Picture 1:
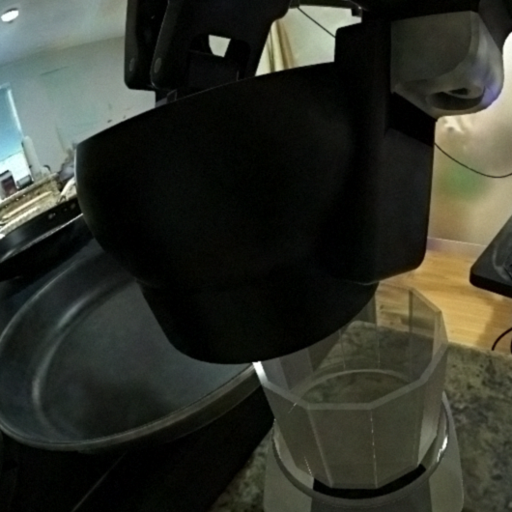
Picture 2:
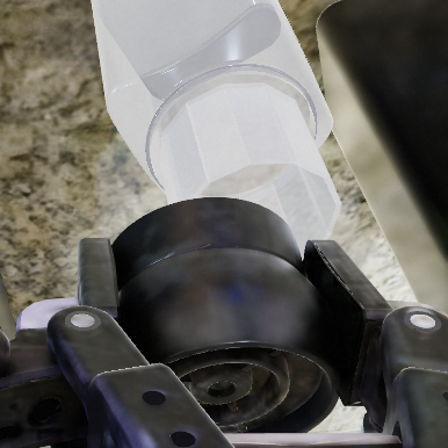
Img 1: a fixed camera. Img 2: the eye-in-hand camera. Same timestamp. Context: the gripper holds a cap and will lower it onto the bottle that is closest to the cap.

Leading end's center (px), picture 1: (267, 281)
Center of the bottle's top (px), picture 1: (346, 330)
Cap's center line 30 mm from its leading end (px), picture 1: (223, 141)
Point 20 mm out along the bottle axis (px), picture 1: (334, 242)
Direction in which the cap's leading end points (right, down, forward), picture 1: [0.18, 0.78, 0.59]
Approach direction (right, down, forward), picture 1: [0.13, 0.80, 0.58]
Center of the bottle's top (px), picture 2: (257, 223)
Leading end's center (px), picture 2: (199, 266)
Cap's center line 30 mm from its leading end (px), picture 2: (218, 371)
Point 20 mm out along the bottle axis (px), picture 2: (276, 282)
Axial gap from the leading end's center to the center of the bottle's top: 10 mm
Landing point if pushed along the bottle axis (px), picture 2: (192, 237)
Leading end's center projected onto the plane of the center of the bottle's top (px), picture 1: (277, 319)
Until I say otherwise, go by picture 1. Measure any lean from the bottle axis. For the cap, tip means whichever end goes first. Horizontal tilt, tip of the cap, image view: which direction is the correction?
Left
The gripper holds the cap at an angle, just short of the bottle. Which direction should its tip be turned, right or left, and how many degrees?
Left, 3.0 degrees
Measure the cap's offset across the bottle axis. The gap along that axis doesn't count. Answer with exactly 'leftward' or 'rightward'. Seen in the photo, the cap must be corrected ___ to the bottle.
rightward
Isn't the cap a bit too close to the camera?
No
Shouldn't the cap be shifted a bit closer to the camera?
Yes
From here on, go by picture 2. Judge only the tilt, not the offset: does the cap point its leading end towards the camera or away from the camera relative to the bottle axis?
Towards
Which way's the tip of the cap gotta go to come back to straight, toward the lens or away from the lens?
Away
